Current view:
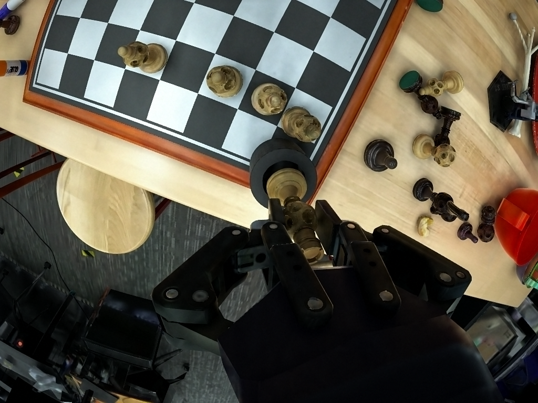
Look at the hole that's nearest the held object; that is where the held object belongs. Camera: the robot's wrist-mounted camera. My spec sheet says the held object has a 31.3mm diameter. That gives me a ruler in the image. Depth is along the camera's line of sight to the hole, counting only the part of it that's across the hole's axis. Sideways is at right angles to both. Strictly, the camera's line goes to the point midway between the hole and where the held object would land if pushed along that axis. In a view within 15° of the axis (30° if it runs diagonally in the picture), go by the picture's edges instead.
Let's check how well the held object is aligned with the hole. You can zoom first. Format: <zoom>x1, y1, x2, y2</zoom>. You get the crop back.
<zoom>200, 130, 340, 270</zoom>
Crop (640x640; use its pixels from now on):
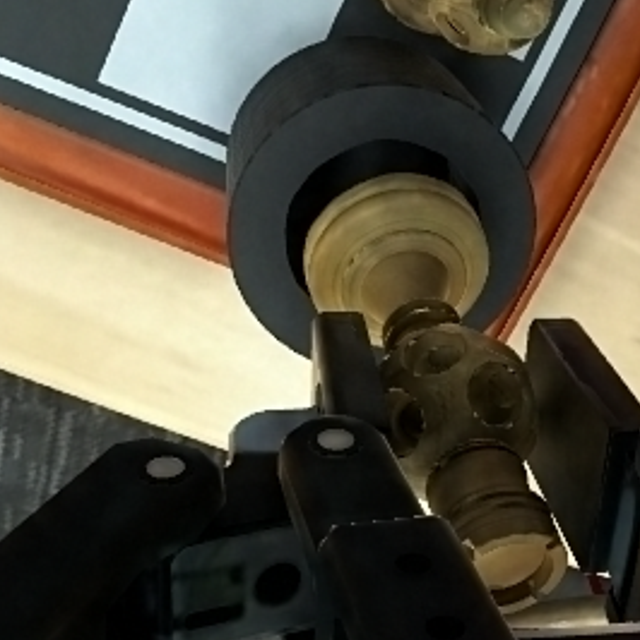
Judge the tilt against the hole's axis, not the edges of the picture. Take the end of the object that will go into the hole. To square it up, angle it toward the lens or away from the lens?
Away from the lens
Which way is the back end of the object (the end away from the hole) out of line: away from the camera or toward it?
Away from the camera
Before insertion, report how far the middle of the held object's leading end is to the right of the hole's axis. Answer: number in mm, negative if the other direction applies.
0.4
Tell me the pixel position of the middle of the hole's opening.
(384, 235)
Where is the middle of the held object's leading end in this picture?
(391, 247)
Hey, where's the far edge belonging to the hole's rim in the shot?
(416, 320)
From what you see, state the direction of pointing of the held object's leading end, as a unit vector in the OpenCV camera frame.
[-0.15, -0.59, 0.79]
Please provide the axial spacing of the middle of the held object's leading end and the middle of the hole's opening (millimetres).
6.1
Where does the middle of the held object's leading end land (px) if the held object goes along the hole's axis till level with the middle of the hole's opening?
(387, 235)
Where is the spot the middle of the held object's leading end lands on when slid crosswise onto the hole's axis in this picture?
(389, 247)
